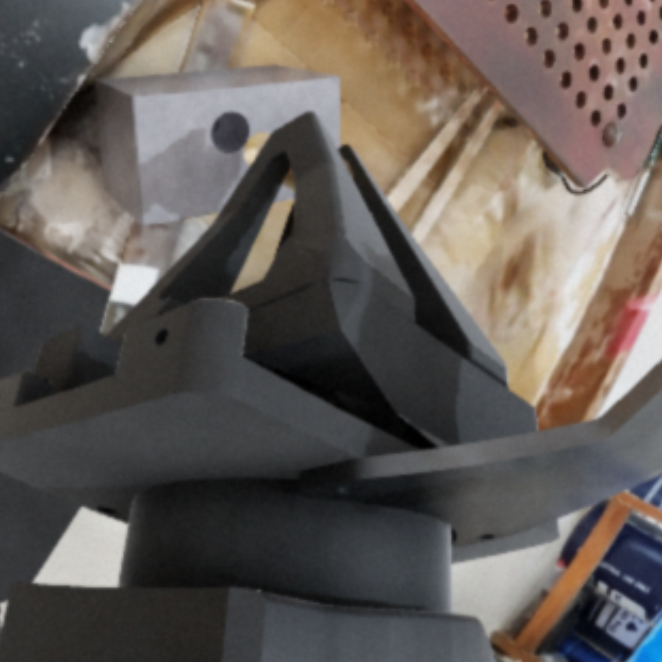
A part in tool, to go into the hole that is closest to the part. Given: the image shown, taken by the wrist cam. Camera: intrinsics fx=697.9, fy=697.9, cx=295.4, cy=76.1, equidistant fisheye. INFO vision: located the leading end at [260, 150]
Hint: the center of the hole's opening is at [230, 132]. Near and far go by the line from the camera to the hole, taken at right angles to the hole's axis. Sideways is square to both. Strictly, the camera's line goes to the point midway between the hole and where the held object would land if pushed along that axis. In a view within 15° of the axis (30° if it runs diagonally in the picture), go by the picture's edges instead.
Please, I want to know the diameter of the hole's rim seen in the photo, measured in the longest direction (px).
42 px
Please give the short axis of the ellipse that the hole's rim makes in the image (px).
38 px
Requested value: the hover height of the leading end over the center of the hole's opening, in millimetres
13.7 mm
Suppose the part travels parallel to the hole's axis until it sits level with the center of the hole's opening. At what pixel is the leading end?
[239, 142]
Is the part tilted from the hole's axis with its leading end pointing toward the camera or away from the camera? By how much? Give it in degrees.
Can't tell exactly from this view: probably between 16 deg toward and 12 deg away. I'd look again from closer, or from another side.
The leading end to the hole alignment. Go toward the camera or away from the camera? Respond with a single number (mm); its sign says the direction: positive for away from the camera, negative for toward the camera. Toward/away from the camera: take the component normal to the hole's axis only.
-4.2
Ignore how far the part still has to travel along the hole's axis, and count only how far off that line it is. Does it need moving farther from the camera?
No.
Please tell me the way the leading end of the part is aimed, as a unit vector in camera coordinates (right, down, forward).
[-0.50, -0.12, 0.86]
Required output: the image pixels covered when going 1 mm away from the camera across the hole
2.9
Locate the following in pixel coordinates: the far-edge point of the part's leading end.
[275, 157]
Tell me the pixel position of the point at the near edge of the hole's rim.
[212, 125]
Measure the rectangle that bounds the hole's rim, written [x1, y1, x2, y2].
[211, 111, 249, 153]
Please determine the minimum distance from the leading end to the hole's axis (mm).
4.5 mm
